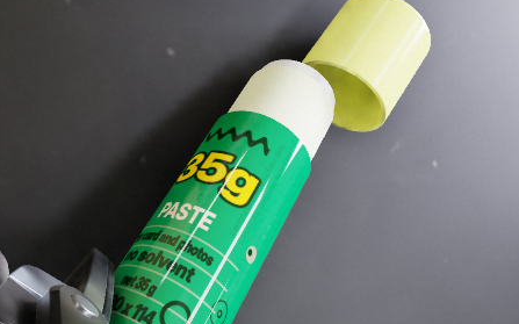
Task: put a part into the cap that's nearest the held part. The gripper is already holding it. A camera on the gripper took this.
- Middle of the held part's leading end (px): (295, 92)
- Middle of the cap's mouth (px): (338, 98)
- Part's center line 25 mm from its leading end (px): (260, 150)
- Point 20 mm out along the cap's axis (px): (303, 148)
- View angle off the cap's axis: 58°
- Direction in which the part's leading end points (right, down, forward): [0.48, -0.73, 0.48]
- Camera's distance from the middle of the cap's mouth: 17.8 cm
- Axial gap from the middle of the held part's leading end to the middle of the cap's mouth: 6 mm
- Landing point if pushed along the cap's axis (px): (305, 77)

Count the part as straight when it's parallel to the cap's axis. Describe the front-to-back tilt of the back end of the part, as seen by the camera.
Leaning toward the camera

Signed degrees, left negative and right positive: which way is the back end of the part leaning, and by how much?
+4°
